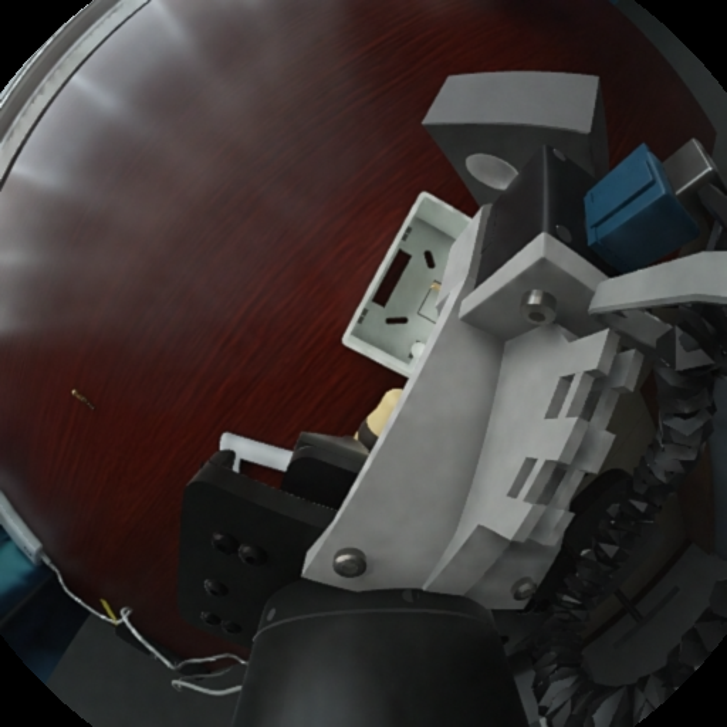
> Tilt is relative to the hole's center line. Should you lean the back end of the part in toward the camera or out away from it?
toward
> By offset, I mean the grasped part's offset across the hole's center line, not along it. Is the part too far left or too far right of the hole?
right
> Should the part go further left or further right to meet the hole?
left
